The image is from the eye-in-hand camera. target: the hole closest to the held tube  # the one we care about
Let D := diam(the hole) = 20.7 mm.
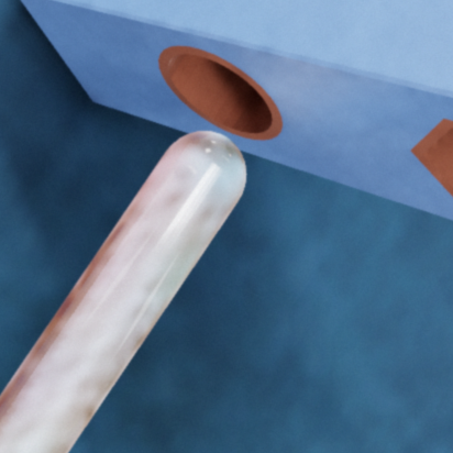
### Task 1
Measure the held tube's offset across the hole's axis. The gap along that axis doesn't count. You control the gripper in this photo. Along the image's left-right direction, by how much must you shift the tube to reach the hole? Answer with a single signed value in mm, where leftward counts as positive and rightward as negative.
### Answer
+5 mm
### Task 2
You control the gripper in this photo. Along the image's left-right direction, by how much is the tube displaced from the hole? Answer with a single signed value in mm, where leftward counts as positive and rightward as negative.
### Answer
-5 mm
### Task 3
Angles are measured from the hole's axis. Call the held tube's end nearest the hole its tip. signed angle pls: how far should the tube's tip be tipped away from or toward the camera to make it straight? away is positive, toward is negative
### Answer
-4°
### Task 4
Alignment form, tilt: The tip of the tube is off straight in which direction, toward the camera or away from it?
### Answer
The tip is off straight by 4° away from the camera.
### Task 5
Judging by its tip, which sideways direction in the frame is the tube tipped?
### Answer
Right
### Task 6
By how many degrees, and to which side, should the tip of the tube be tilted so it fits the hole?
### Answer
2° to the left
